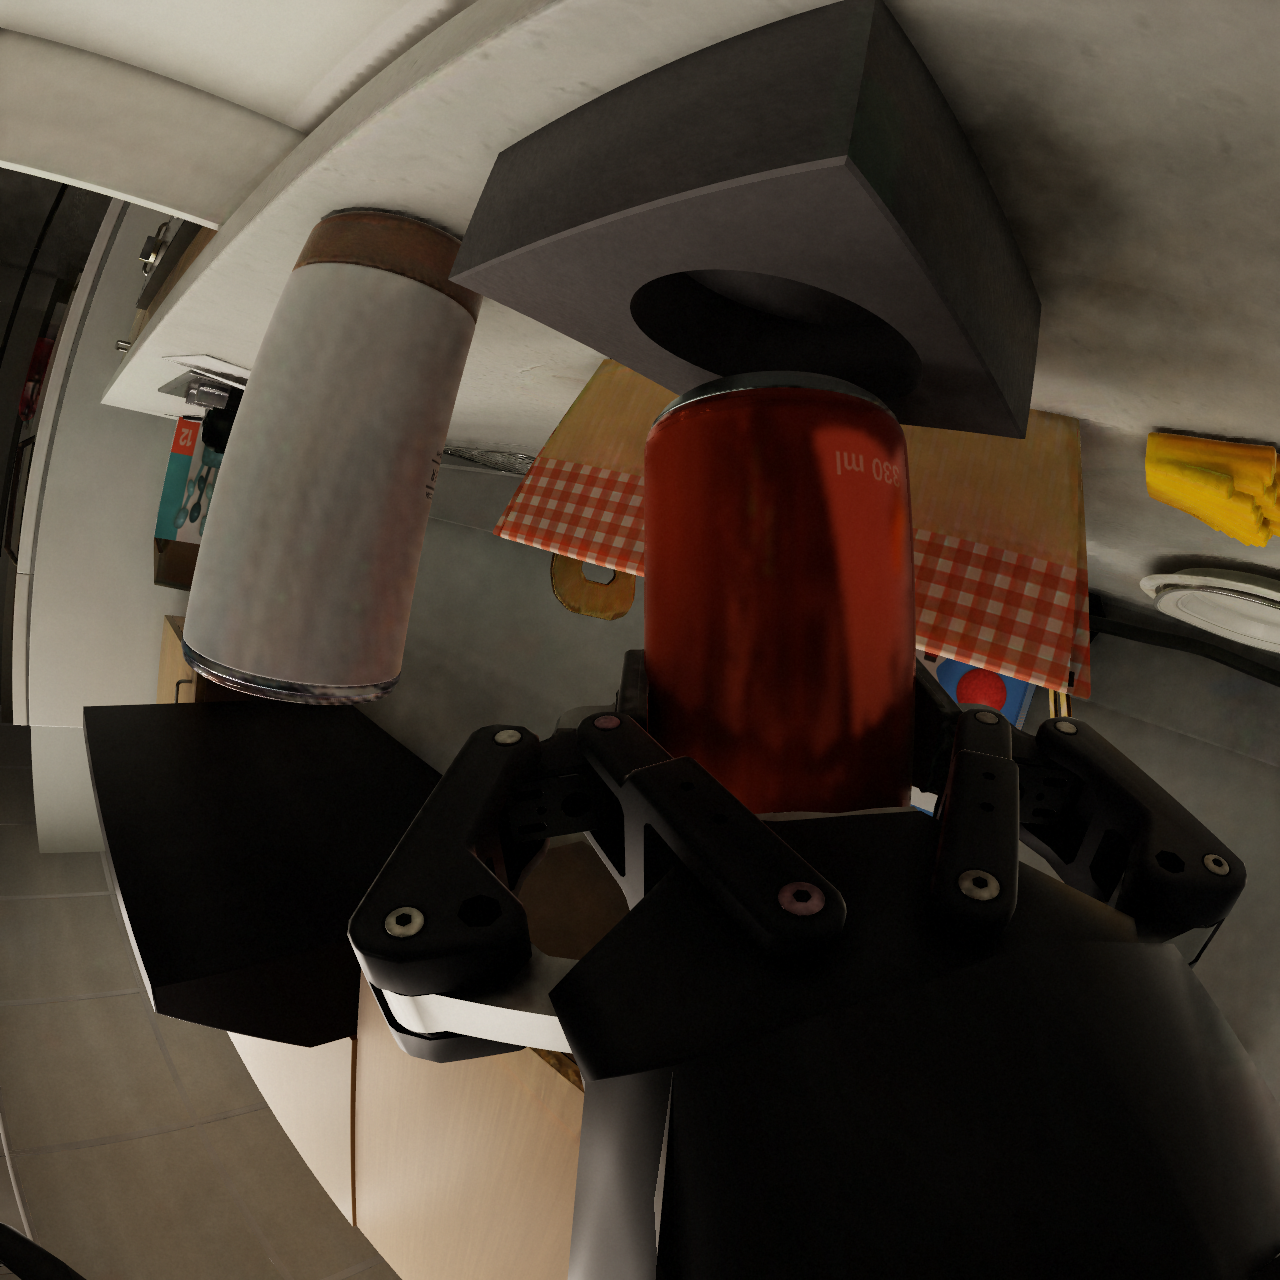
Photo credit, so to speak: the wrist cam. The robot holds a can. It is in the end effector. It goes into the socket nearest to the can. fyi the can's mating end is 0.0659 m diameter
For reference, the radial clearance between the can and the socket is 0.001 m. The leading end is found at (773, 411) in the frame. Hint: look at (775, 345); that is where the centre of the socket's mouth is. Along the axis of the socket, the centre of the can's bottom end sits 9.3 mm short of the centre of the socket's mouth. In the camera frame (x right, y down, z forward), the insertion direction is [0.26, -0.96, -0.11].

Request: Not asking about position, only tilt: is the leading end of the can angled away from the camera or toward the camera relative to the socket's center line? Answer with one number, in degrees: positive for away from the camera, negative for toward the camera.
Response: 6
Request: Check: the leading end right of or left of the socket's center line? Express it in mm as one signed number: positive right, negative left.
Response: 3.4
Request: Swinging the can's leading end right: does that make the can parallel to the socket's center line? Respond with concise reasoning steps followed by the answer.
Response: Leading end at (773, 411)
50 mm back along its center line: (780, 605)
If it were straight, that would be at (725, 598)
The difference has a component of 54.1 px right
At about 4.04 px/mm, that's 54.1 / 4.04 = 13.4 mm
Its back end leans asin(13.4 / 50) = 16° that way, so its leading end points left
Answer: yes
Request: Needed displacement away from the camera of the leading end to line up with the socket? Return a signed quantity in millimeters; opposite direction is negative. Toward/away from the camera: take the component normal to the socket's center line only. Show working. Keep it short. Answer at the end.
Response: Leading end at (773, 411), socket at (775, 345)
Gap along the axis ≈ 9.3 mm
Pushed straight in, it lands at (781, 378)
Its miss has a component of 29.9 px away from the camera
Scale that way ≈ 1.42 px/mm
Offset = 29.9 / 1.42 = 21.1 mm
Answer: -21.1
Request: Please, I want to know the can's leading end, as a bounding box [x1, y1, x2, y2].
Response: [666, 366, 879, 443]
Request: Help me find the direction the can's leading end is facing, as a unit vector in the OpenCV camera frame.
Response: [0.00, -1.00, 0.02]
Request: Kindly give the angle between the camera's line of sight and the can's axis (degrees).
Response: 69 degrees
